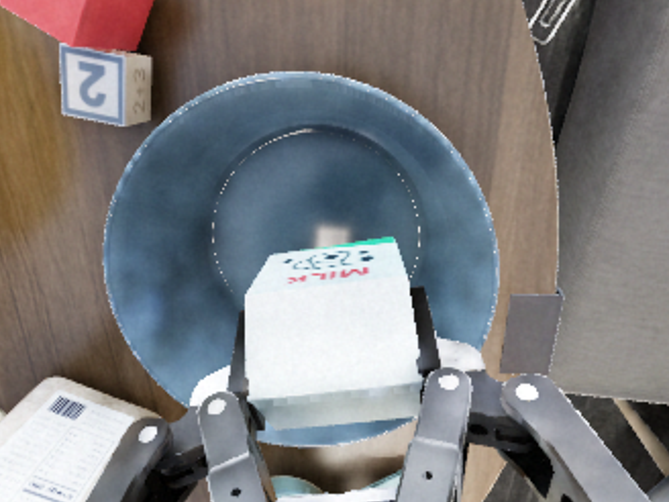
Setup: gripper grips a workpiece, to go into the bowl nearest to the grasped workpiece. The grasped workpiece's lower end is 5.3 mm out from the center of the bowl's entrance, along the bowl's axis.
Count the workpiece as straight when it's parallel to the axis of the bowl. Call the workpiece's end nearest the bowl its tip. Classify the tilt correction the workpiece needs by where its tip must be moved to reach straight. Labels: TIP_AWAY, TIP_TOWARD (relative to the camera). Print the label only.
TIP_TOWARD

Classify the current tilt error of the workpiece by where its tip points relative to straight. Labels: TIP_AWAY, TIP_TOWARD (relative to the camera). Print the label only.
TIP_AWAY

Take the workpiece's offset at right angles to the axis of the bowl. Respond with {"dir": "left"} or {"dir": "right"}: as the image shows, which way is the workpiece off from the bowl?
{"dir": "right"}

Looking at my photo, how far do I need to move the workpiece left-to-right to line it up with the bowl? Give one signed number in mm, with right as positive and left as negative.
-19.6 mm

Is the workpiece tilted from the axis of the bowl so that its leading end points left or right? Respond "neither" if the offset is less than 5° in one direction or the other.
neither
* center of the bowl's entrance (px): [296, 291]
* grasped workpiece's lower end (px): [340, 302]
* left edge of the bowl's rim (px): [105, 244]
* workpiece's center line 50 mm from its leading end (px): [335, 353]
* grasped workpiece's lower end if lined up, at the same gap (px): [294, 296]
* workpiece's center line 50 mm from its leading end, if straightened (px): [331, 365]
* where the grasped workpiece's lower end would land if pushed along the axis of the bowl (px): [341, 296]
